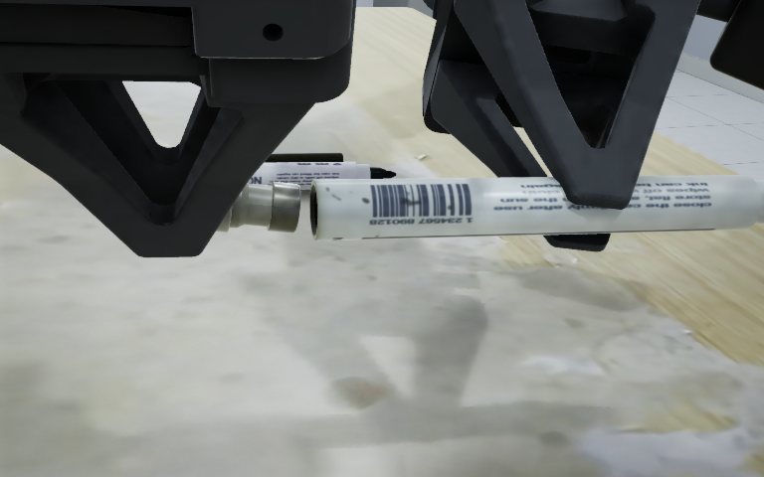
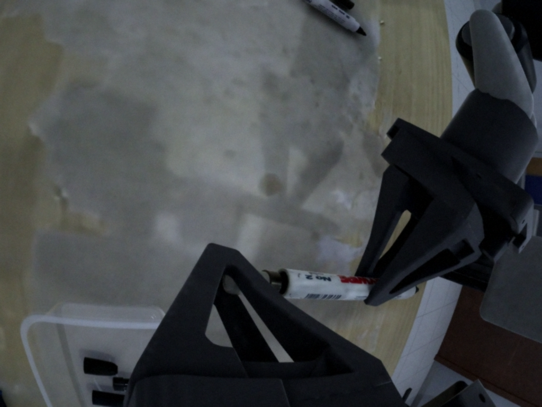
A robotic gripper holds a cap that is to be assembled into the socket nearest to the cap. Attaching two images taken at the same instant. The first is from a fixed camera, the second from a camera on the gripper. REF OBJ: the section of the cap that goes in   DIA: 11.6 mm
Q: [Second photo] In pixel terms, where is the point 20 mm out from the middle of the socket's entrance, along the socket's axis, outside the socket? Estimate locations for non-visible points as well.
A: (243, 278)
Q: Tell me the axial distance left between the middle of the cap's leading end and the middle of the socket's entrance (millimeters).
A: 4.0 mm
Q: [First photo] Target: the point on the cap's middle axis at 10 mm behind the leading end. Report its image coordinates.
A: (253, 204)
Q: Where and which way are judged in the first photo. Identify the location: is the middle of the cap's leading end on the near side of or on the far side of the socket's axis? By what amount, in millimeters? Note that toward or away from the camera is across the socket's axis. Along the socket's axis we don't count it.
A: near side, 0.4 mm
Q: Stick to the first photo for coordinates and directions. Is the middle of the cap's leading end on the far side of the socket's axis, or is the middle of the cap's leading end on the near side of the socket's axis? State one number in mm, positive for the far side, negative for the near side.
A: -0.4
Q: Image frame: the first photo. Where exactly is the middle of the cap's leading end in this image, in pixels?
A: (296, 209)
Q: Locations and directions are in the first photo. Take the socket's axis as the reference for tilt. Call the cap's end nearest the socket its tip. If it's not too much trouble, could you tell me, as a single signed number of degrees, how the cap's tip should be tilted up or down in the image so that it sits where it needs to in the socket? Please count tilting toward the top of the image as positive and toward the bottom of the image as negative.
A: +7°
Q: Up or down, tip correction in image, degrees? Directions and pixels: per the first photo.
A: Up 7°
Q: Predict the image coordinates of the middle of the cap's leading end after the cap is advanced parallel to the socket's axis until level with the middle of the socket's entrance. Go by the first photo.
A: (313, 208)
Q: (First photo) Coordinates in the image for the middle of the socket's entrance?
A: (313, 210)
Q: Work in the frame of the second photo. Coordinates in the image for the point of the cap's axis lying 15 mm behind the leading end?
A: (247, 280)
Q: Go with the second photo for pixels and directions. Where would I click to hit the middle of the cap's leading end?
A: (274, 282)
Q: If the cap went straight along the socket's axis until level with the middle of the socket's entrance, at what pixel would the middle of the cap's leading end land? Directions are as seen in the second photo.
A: (281, 283)
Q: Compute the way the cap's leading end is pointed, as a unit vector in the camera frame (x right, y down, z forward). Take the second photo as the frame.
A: [0.79, 0.24, 0.56]
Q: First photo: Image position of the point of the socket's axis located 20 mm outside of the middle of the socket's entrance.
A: (227, 211)
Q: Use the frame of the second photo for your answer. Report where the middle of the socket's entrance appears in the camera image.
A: (281, 282)
